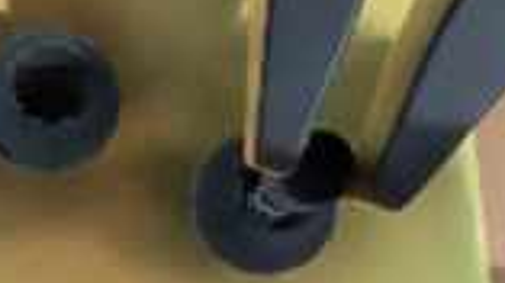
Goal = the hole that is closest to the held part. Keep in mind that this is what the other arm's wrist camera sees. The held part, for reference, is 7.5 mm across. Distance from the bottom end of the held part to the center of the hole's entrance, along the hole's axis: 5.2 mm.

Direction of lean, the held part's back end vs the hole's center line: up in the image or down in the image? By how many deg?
Down, 8°
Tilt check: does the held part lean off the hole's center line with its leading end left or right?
Right
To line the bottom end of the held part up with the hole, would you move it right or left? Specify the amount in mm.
Left, 0.3 mm
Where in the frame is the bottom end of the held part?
(296, 177)
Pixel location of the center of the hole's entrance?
(280, 190)
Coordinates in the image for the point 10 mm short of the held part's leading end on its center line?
(312, 169)
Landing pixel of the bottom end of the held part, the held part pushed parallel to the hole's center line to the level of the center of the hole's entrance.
(282, 187)
